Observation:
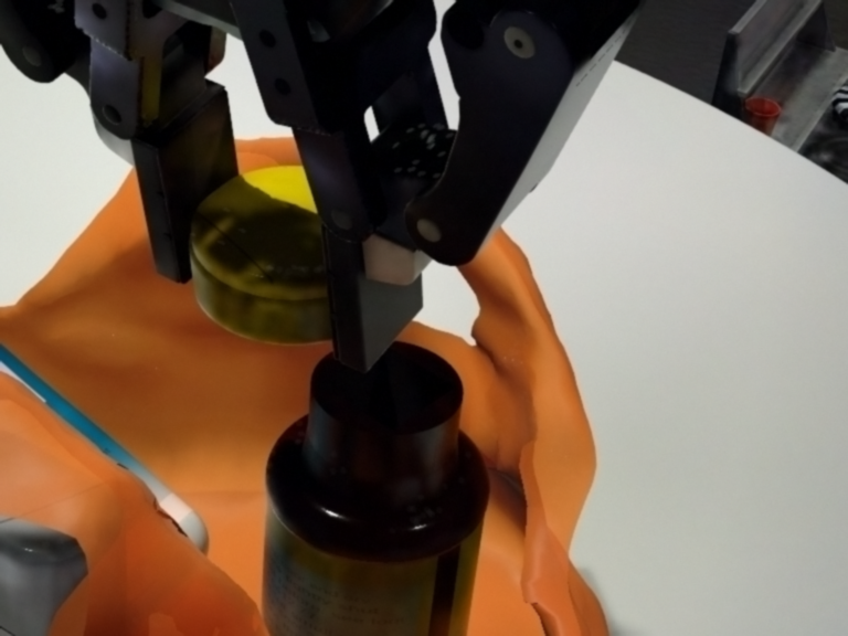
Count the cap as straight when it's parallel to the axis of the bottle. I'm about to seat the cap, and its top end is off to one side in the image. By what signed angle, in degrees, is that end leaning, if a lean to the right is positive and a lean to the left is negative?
-2°
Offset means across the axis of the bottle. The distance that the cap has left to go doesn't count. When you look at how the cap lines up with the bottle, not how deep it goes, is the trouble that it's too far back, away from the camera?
No
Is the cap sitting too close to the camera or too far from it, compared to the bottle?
Too close
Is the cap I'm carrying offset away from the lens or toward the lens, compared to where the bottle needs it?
It's offset toward the lens.
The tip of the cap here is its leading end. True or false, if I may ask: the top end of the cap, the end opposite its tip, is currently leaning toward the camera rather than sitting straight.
True
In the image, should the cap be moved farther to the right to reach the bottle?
Yes
